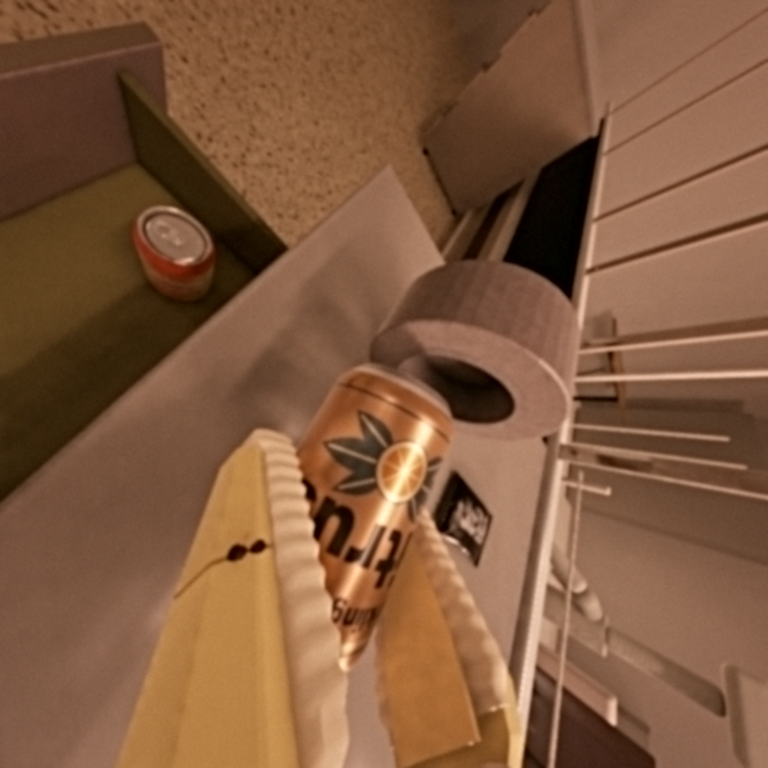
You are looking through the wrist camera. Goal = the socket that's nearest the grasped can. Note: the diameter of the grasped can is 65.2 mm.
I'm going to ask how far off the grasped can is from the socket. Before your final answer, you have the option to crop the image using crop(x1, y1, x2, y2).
crop(170, 170, 620, 620)
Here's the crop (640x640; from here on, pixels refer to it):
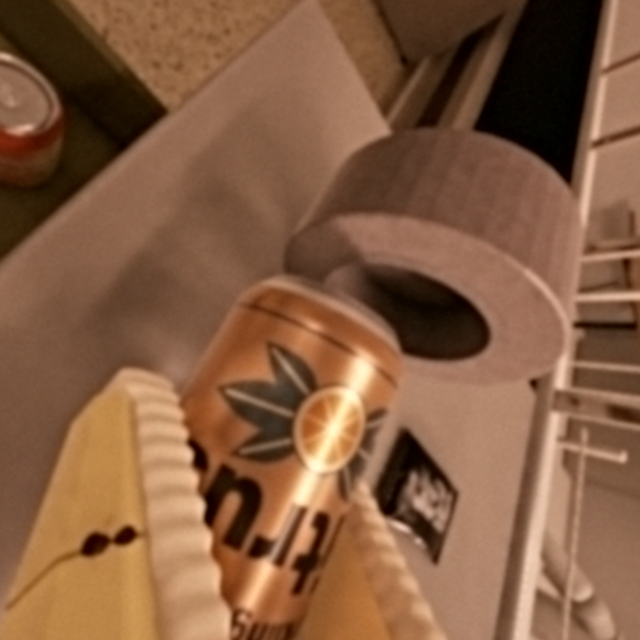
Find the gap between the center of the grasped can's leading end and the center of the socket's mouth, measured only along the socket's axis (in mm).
14.1 mm
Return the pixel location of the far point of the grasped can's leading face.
[329, 331]
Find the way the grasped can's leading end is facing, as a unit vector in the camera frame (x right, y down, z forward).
[0.46, -0.85, 0.27]
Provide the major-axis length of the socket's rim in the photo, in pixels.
174 px
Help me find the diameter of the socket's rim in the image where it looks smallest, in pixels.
83 px
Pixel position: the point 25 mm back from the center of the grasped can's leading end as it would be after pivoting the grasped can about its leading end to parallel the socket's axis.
[301, 371]
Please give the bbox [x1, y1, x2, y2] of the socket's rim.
[325, 263, 491, 361]
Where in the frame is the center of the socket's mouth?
[398, 318]
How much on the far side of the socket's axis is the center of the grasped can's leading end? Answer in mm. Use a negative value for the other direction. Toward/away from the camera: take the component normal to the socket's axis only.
-7.3
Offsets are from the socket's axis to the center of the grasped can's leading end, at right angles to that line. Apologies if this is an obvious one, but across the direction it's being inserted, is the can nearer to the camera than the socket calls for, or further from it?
nearer
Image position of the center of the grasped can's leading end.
[331, 313]
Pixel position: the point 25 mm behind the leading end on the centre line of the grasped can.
[301, 373]
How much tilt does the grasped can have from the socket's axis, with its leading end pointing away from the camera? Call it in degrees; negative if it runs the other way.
-9
